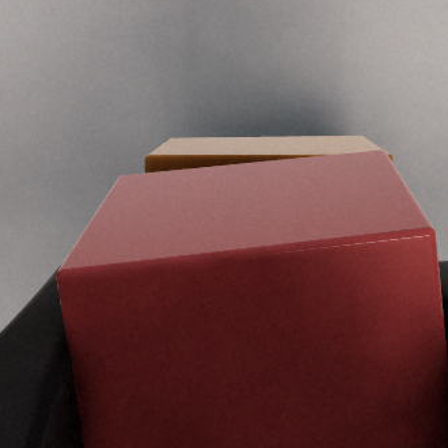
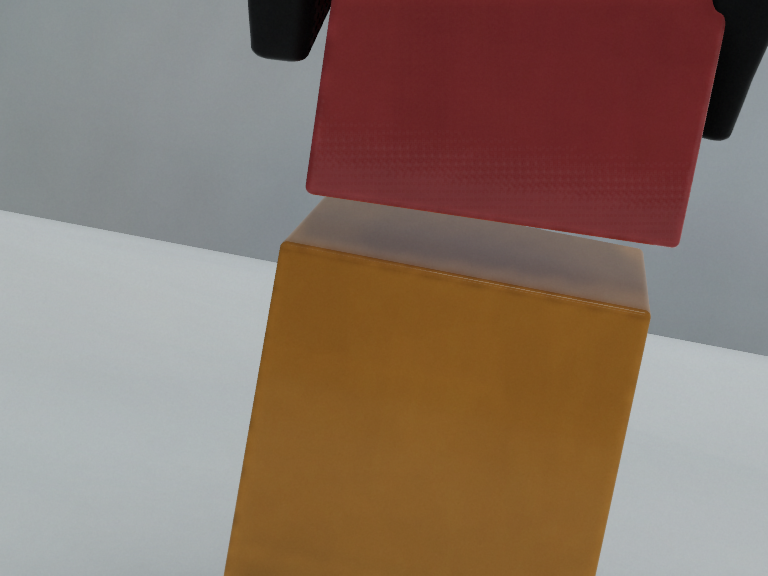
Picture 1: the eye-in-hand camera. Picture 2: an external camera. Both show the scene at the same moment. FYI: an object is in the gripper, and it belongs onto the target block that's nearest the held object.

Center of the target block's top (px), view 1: (269, 278)
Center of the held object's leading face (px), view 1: (267, 288)
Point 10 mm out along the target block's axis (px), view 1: (270, 293)
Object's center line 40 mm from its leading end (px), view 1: (268, 423)
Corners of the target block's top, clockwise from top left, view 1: (142, 154), (395, 152), (394, 400), (145, 401)
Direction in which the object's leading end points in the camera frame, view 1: [0.01, -0.18, 0.98]
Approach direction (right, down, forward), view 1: [0.00, -0.06, 1.00]
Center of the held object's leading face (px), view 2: (486, 172)
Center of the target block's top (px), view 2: (476, 244)
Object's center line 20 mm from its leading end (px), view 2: (516, 1)
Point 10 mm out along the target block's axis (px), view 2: (492, 159)
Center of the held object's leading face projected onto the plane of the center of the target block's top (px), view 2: (472, 243)
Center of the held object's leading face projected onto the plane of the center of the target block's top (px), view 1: (266, 276)

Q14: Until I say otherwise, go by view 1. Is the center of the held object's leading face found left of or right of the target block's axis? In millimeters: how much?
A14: 0 mm

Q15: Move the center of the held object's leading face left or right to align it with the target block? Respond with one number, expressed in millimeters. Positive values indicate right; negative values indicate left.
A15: 0

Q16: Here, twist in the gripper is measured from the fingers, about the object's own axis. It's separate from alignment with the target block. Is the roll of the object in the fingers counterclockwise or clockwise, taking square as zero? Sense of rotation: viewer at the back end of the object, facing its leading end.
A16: Counterclockwise

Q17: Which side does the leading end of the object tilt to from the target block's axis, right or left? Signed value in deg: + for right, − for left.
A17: 0.5

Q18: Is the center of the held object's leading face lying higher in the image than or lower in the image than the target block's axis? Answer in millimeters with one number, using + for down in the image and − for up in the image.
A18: 0

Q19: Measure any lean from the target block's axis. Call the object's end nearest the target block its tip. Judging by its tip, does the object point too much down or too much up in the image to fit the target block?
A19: up

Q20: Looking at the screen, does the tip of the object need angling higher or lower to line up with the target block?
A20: Lower

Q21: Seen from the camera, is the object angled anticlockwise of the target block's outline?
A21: Yes

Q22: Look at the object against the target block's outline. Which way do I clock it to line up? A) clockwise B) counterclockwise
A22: A

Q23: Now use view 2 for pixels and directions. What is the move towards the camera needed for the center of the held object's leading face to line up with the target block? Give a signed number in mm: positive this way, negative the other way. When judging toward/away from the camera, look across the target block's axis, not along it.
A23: 0
